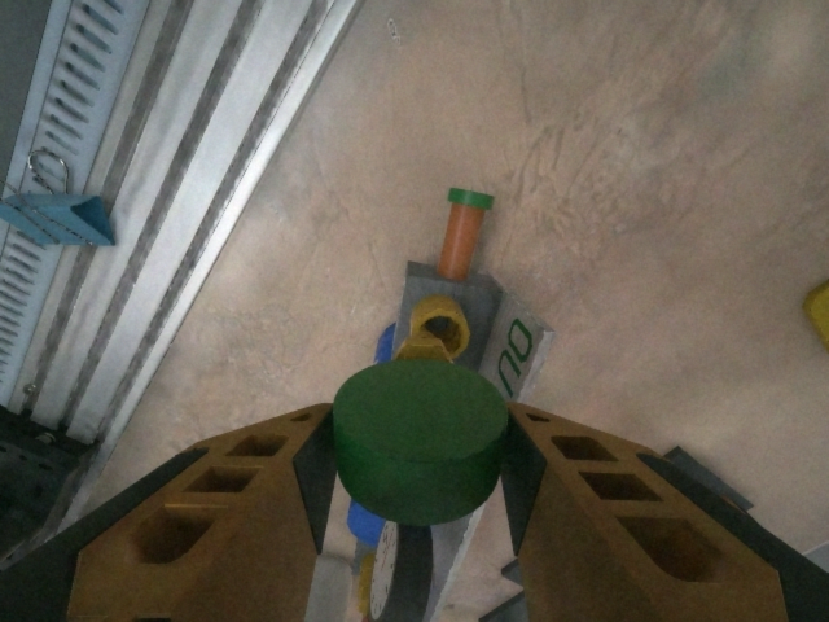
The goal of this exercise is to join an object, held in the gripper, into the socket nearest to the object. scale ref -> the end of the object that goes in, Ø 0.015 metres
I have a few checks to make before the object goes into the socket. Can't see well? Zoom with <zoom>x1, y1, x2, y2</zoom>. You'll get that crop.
<zoom>350, 280, 490, 420</zoom>
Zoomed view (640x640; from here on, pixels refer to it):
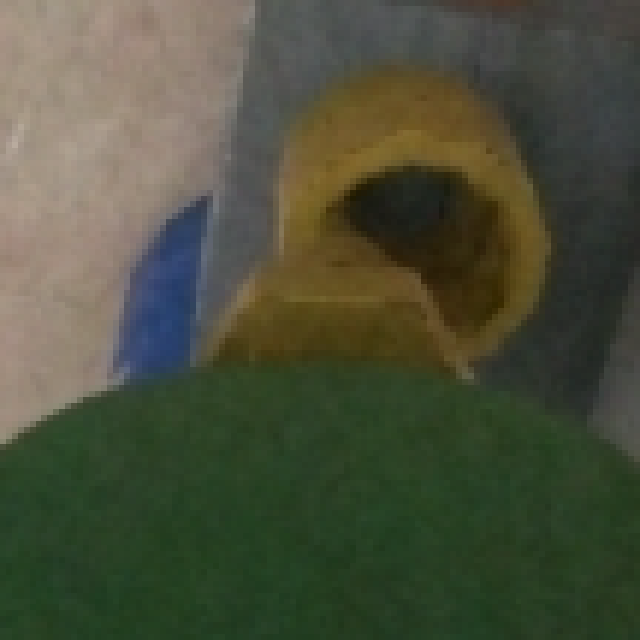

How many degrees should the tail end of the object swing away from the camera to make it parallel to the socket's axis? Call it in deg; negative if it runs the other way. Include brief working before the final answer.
Leading end at (336, 292)
50 mm back along its center line: (322, 572)
If it were straight, that would be at (366, 624)
The difference has a component of 54.2 px closer to the camera
At about 11.14 px/mm, that's 54.2 / 11.14 = 4.9 mm
Its tail end leans asin(4.9 / 50) = 6° that way, so its leading end points farther from the camera
Answer: 6

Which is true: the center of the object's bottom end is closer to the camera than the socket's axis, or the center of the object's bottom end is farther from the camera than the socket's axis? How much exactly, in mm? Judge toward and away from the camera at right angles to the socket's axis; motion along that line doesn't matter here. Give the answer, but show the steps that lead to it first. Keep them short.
Leading end at (336, 292), socket at (414, 259)
Gap along the axis ≈ 3.9 mm
Pushed straight in, it lands at (334, 275)
Its miss has a component of 4.4 px farther from the camera
Scale that way ≈ 8.15 px/mm
Offset = 4.4 / 8.15 = 0.5 mm
Answer: 0.5 mm farther

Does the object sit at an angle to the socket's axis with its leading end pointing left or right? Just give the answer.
right
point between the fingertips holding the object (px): (317, 614)
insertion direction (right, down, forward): [-0.02, -0.38, 0.93]
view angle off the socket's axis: 28°
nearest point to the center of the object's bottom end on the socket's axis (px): (418, 276)
